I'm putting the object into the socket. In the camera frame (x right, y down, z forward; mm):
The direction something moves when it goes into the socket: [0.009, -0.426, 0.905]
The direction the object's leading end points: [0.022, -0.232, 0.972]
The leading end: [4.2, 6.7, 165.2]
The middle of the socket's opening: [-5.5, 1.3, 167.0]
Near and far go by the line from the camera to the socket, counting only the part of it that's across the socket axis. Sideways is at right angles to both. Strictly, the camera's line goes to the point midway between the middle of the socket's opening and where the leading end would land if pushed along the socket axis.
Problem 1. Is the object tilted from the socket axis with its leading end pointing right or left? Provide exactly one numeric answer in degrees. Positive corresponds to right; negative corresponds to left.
1

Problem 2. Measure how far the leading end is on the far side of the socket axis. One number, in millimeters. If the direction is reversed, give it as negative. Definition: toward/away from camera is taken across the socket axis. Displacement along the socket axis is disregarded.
4

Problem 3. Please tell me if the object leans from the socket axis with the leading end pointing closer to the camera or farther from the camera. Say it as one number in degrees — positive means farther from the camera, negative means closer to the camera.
12

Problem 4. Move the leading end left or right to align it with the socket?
left
